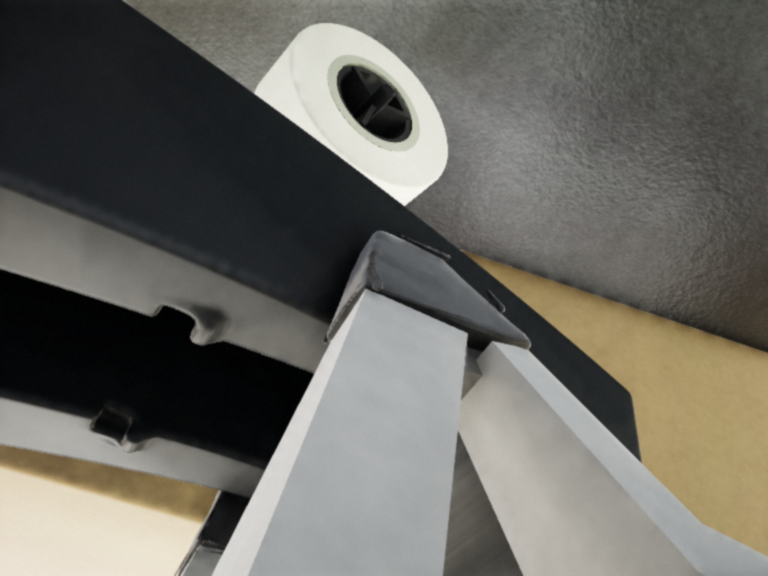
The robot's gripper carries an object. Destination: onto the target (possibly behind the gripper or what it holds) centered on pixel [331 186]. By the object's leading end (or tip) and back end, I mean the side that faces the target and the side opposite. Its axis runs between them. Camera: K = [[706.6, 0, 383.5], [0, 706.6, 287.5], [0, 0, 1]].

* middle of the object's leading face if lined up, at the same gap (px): (297, 286)
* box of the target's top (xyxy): [286, 146, 378, 222]
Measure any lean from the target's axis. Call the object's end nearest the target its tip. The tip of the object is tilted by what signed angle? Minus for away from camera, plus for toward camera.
-12.6°
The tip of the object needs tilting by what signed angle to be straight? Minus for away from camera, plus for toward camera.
+12.6°
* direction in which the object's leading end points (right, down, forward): [0.15, -0.58, 0.80]
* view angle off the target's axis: 43.1 degrees
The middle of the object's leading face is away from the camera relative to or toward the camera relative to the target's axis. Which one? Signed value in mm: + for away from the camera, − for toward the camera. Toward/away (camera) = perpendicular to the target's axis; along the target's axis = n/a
-8.4
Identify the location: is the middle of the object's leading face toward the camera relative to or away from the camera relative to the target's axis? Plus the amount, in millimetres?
toward, 8.4 mm
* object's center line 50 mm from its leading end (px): (210, 449)
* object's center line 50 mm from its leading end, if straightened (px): (214, 490)
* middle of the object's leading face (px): (296, 258)
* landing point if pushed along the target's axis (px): (332, 158)
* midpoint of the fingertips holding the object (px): (326, 350)
